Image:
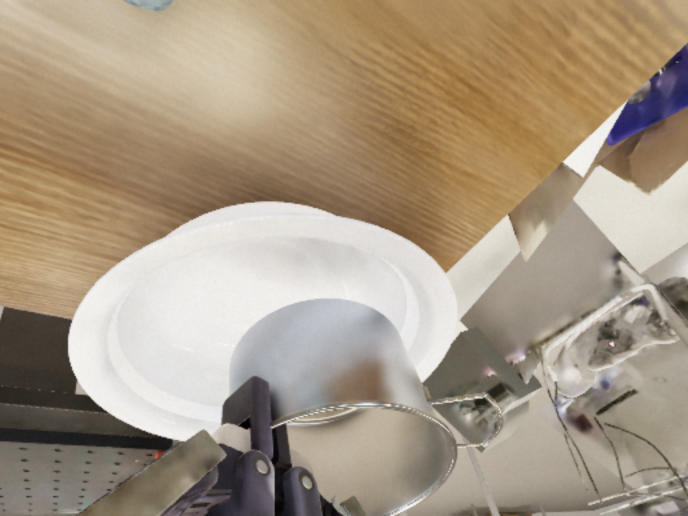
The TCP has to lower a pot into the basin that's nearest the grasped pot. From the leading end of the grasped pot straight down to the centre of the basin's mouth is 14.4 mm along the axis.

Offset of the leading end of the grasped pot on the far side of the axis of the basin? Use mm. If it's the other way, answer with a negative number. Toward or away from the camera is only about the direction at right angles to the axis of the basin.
-19.6
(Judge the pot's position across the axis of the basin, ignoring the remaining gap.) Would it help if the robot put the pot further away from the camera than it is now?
Yes
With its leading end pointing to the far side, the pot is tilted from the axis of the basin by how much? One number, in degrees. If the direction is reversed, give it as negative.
13
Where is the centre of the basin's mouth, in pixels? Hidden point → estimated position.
[267, 374]
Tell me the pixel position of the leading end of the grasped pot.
[316, 369]
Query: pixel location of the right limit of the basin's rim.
[434, 346]
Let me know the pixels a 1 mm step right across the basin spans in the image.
1.7
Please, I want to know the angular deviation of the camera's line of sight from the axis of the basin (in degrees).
57°
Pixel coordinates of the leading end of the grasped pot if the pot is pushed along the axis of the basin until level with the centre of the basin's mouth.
[311, 347]
